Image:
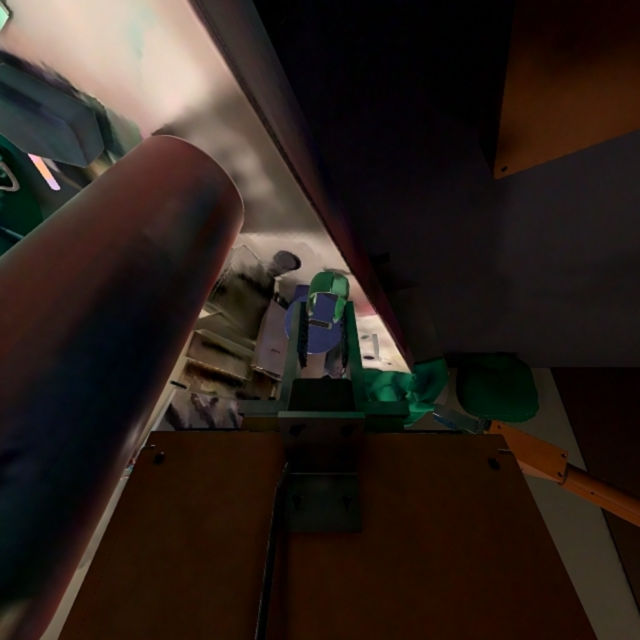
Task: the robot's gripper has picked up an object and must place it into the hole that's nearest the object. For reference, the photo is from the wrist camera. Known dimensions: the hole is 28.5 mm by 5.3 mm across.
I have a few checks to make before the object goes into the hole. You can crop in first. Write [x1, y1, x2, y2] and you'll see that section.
[280, 260, 380, 360]
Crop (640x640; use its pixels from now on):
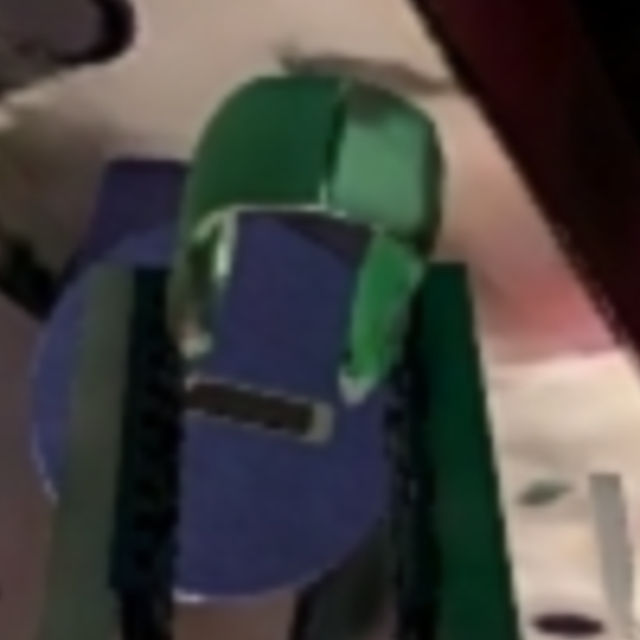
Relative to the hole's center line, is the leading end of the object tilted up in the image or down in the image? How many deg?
0.9° up
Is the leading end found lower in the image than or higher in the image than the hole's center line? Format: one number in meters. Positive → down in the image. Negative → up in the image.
0.0009
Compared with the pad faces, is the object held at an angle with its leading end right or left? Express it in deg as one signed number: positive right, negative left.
-3.0
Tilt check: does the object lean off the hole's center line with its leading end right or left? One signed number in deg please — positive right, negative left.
5.9
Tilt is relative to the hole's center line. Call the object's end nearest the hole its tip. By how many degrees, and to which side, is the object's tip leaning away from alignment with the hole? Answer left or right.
5.9 degrees, right
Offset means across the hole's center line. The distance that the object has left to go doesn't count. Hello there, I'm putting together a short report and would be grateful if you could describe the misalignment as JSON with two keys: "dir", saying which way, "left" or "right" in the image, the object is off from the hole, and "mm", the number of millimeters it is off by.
{"dir": "right", "mm": 4.4}
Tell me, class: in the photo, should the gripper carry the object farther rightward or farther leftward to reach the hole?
It should carry it farther leftward.
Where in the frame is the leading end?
x=268, y=391
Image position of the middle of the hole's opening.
x=227, y=401
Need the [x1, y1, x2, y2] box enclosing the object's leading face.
[187, 376, 349, 408]
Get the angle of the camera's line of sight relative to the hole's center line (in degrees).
10.3
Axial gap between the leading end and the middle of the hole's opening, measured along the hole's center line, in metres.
Can't tell exactly when looking along the axis: roughly 0.0010 to 0.0230 m. A side view would settle it.
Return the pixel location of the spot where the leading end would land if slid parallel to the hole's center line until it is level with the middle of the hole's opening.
x=253, y=407
